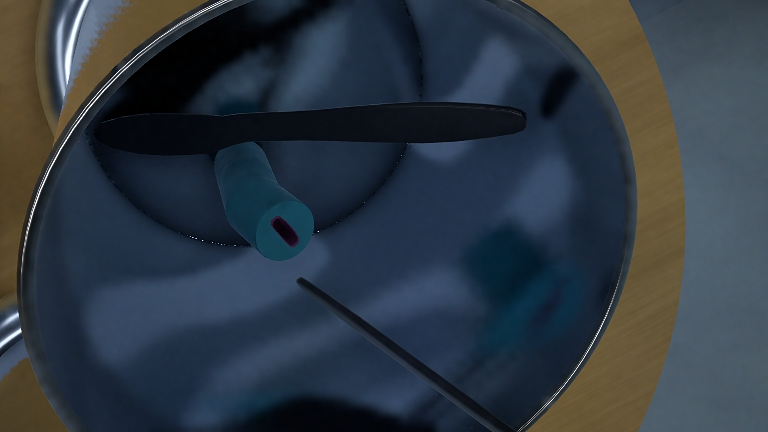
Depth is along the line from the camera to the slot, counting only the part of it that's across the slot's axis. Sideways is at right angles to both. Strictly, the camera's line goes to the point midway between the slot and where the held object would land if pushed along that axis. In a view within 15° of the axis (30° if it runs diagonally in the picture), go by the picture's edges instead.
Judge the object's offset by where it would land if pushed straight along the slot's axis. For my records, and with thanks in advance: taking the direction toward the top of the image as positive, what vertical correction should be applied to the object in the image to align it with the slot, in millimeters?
+8.5 mm

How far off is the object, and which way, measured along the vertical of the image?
8.5 mm toward the bottom

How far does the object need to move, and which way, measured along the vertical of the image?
8.5 mm toward the top

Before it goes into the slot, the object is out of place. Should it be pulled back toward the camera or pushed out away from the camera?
Pulled back

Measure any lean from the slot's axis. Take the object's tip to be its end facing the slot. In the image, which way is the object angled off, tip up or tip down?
Tip down
